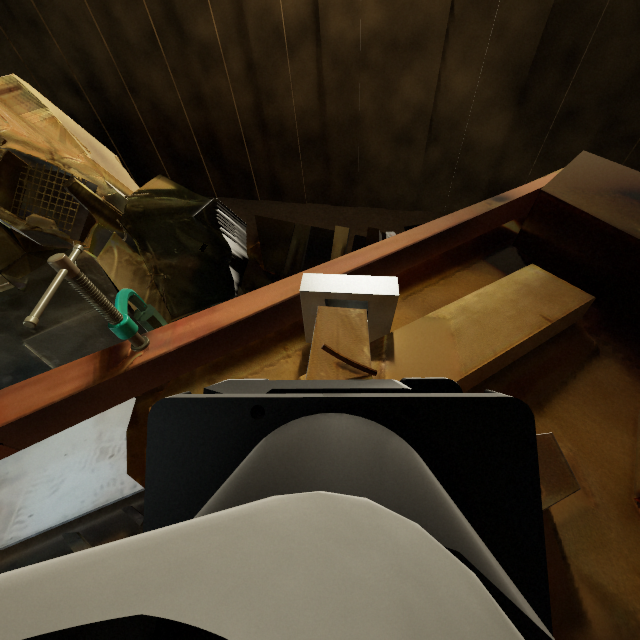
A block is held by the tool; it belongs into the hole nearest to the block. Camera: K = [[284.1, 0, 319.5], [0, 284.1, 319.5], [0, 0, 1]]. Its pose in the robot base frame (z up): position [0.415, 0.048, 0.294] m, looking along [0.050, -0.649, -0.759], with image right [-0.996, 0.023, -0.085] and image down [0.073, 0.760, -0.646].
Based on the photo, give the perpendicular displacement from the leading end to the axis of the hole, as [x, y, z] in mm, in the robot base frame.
[-1.9, 0.2, -26.4]
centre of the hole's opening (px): x=347, y=310
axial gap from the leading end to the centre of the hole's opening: 37 mm
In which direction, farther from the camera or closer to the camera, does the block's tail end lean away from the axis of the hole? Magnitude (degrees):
13° closer
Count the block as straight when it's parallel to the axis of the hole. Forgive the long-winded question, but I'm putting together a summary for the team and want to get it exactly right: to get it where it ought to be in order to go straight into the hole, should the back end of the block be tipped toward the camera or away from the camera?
Away
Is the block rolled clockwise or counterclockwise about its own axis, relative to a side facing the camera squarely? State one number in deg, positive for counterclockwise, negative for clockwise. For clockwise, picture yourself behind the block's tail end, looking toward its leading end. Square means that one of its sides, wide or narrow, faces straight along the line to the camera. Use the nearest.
0
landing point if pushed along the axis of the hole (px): x=344, y=292
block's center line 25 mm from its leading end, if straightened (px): x=341, y=343
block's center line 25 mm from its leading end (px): x=341, y=338
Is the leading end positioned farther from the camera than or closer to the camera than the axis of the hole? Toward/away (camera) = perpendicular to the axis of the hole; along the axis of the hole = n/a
closer
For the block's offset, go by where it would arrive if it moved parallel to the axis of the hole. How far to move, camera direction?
26 mm away from the camera.
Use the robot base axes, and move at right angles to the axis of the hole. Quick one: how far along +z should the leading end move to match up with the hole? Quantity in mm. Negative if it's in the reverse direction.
-26
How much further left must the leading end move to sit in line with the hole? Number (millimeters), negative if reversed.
-3
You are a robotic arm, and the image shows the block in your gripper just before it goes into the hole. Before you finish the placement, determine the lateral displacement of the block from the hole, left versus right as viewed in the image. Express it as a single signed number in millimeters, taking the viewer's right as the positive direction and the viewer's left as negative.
-3 mm
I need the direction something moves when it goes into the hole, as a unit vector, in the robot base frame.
[-0.13, -0.99, 0.00]
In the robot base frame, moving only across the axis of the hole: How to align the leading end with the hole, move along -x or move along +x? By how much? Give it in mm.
2 mm -x
